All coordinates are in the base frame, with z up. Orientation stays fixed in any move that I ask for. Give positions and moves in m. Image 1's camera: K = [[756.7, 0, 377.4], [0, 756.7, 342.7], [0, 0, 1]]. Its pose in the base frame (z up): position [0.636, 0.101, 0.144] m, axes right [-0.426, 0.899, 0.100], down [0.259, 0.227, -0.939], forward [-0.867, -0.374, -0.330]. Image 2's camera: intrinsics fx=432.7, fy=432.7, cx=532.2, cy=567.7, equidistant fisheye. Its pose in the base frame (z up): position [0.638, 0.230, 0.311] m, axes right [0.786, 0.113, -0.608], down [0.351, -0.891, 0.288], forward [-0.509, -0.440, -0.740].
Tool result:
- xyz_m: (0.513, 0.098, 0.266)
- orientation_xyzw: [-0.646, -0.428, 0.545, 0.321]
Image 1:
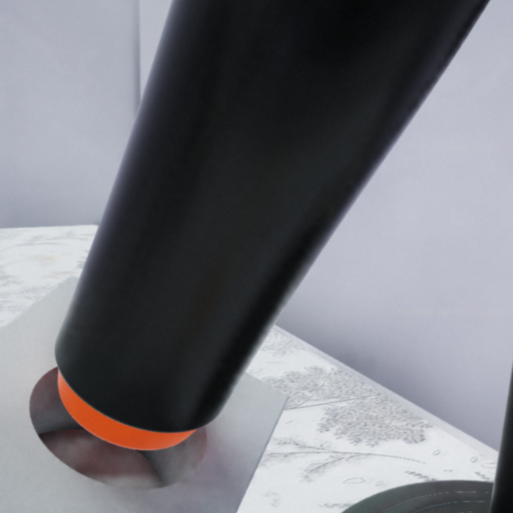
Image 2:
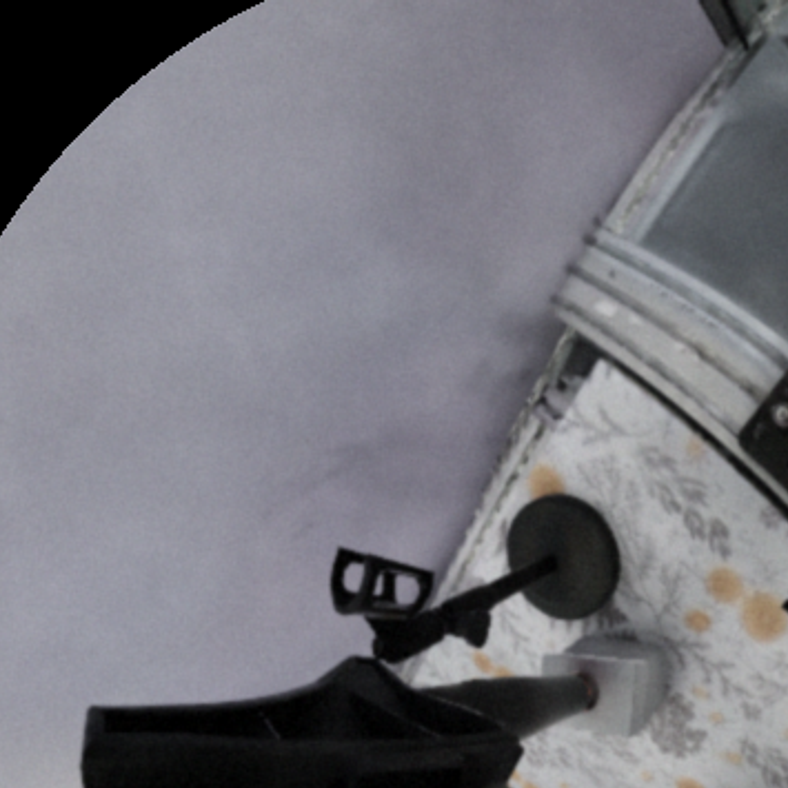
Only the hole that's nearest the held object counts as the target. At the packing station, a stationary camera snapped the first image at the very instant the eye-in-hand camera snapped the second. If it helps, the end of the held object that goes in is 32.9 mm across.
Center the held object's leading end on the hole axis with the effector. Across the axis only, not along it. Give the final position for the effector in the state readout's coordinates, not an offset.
(0.515, 0.099, 0.265)
